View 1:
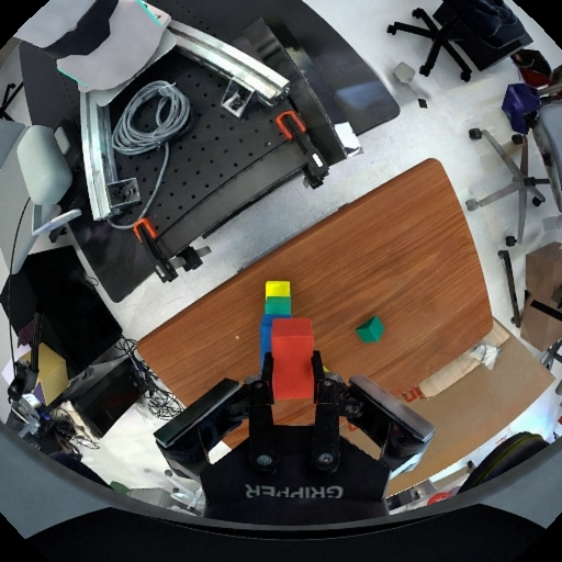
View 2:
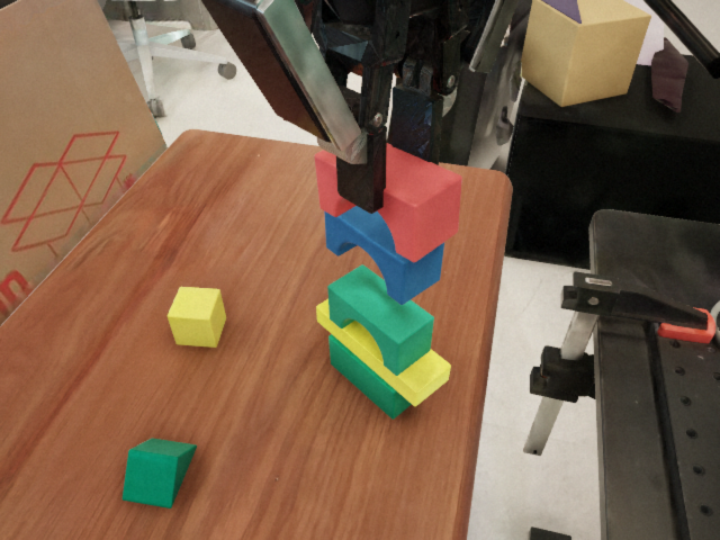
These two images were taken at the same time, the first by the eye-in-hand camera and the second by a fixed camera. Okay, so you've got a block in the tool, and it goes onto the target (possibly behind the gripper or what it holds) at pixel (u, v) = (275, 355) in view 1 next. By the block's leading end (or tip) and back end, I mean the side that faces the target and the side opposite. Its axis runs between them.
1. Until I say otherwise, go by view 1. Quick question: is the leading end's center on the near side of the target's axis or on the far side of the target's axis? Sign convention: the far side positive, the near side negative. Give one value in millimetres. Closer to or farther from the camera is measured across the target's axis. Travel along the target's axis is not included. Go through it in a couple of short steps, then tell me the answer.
View 1: leading end at [292, 349], target at [275, 355]
View 2: leading end at [386, 220], target at [382, 220]
Let g be the gap along the axis, d the offset away from view 1's camera, and s the offset to the right in view 1
s ≈ 14.3 mm
In view 1 it looks -6.3 mm out along the axis: 0.53 g + 0.85 d - 0.05 s = -6.3
In view 2 it looks -0.1 mm out along the axis: 0.79 g + 0.45 d - 0.43 s = -0.1
Solving: g = 17.7 mm, d = -17.6 mm
Answer: -17.6

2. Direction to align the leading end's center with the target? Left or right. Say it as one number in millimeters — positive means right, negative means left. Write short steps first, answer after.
Leading end at [292, 349], target at [275, 355]
Gap along the axis ≈ 17.7 mm
Pushed straight on, it lands at [291, 339]
Its miss has a component of 15.7 px right
Scale that way ≈ 1.09 px/mm
Offset = 15.7 / 1.09 = 14.4 mm
Answer: -14.4

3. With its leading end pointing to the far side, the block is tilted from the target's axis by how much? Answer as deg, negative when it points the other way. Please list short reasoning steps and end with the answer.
Leading end at [292, 349]
20 mm back along its center line: [292, 363]
If it were straight, that would be at [292, 362]
The difference has a component of 1.3 px to the far side
At about 1.07 px/mm, that's 1.3 / 1.07 = 1.2 mm
Its back end leans asin(1.2 / 20) = 3° that way, so its leading end points to the near side
Answer: -3

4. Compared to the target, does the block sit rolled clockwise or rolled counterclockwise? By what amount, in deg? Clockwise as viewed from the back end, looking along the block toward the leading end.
Counterclockwise, 3°
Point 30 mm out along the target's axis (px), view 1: [273, 374]
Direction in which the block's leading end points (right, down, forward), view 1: [0.03, -0.32, 0.95]
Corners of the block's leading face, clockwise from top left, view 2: [318, 209], [363, 184], [459, 233], [414, 264]
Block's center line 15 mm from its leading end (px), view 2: [386, 192]
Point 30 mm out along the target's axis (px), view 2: [384, 169]
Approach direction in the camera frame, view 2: [0.00, 0.73, 0.68]
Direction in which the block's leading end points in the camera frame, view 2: [0.04, 0.76, 0.65]
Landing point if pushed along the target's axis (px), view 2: [385, 250]
